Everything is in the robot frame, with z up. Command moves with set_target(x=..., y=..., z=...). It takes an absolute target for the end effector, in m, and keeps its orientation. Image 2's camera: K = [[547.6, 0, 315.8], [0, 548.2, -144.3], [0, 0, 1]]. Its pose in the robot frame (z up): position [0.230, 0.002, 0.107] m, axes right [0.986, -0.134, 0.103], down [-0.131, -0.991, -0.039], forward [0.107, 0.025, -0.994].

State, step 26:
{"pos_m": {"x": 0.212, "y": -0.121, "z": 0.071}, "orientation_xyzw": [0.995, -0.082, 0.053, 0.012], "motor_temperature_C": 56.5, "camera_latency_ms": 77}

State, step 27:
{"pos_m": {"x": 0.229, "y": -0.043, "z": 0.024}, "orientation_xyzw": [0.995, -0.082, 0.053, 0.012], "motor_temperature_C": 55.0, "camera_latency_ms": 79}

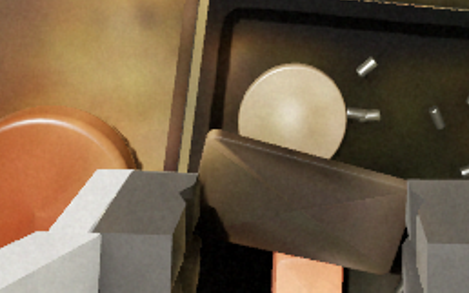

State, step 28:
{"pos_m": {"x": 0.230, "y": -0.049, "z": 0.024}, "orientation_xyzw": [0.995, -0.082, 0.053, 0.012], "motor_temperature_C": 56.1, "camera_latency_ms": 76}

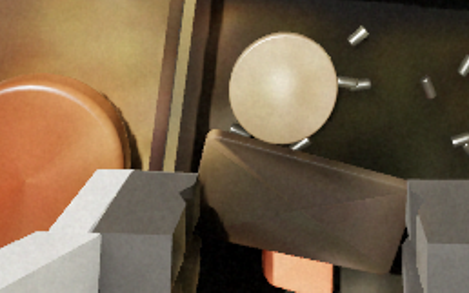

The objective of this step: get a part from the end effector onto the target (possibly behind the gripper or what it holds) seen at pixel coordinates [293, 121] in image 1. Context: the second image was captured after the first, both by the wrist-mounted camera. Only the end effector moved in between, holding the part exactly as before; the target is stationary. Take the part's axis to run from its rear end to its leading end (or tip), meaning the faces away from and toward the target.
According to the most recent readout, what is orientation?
[0.995, -0.082, 0.053, 0.012]
